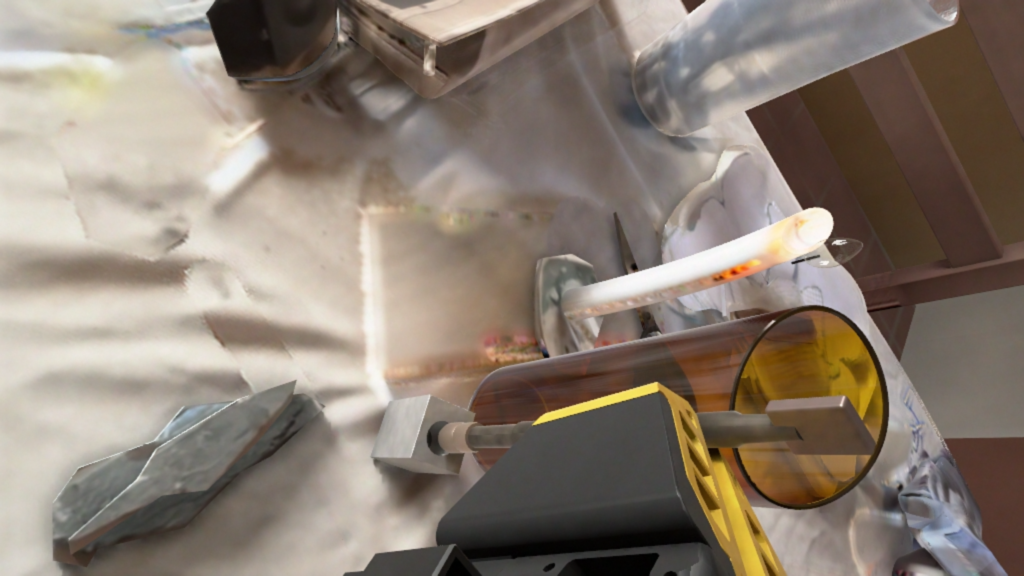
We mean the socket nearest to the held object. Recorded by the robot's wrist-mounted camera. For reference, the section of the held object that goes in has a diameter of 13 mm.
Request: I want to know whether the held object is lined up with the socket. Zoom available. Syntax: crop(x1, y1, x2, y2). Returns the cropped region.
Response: crop(410, 390, 510, 490)
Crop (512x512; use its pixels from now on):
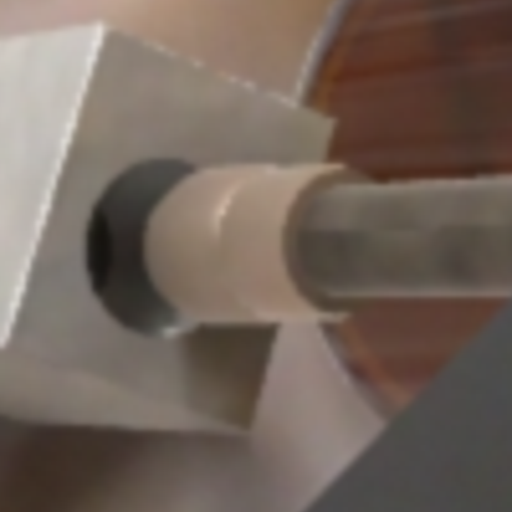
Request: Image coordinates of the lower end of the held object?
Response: [186, 246]
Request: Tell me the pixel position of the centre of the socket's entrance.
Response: [163, 246]
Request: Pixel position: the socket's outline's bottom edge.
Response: [164, 337]
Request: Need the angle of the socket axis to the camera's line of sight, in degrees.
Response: 29
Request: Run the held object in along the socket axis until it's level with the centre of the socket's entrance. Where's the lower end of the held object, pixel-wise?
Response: [182, 246]
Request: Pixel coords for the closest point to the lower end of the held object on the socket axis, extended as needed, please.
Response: [167, 246]
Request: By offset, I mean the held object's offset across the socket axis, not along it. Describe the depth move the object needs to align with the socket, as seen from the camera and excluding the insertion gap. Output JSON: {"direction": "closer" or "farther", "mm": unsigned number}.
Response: {"direction": "closer", "mm": 1.9}
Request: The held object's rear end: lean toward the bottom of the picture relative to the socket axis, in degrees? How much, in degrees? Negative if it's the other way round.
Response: 0
